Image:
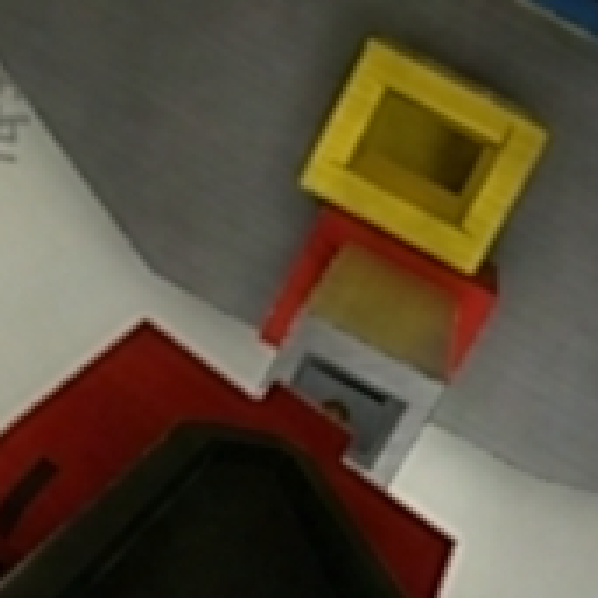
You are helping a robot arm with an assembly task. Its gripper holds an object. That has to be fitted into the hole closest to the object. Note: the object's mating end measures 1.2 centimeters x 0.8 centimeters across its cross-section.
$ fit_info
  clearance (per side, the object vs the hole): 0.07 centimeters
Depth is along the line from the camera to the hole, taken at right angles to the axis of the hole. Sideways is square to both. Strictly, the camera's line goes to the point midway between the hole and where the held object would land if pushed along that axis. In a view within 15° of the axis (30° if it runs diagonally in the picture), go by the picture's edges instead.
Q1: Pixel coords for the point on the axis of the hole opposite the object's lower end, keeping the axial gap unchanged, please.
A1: (325, 443)
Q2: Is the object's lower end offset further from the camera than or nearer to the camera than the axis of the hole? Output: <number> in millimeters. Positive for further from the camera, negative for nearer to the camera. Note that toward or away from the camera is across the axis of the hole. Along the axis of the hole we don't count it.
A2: -2.6
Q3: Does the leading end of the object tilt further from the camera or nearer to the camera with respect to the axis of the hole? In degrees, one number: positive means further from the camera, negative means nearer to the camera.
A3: -7
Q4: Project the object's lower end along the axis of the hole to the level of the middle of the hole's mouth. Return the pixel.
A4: (323, 384)
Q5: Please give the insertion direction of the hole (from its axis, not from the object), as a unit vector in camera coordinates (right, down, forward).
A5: [0.20, -0.22, 0.96]
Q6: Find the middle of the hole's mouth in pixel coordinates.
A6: (338, 411)
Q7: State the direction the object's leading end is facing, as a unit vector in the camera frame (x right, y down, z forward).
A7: [0.31, -0.28, 0.91]
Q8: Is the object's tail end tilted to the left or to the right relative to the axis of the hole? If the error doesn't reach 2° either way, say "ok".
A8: left
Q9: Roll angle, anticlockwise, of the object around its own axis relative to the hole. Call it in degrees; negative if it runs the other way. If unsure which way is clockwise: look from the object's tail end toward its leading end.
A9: -6
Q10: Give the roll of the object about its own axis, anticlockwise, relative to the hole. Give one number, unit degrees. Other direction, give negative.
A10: -6
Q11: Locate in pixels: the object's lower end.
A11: (308, 415)
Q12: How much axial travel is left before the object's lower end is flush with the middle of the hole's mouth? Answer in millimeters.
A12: 11.2 mm
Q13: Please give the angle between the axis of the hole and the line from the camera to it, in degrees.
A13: 23°
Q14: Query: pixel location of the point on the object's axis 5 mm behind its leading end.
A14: (296, 433)
